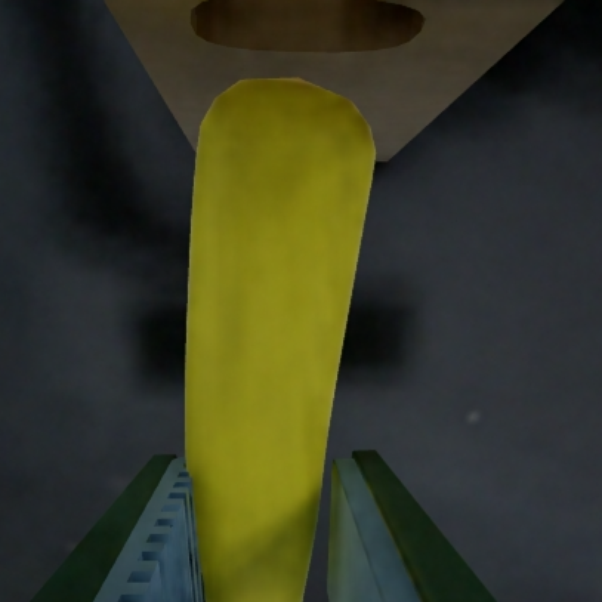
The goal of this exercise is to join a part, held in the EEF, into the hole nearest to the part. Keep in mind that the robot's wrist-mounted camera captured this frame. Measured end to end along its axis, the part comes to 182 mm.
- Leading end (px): (283, 76)
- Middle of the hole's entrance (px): (306, 26)
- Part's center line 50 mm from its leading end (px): (260, 521)
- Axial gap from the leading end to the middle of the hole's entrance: 4.4 mm
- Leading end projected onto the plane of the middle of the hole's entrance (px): (285, 18)
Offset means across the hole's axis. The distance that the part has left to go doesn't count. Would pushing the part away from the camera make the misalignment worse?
No
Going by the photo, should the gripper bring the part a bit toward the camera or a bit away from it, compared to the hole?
A bit away from the camera, 2.0 mm.
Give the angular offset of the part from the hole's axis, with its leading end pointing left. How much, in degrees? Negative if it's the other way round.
-1
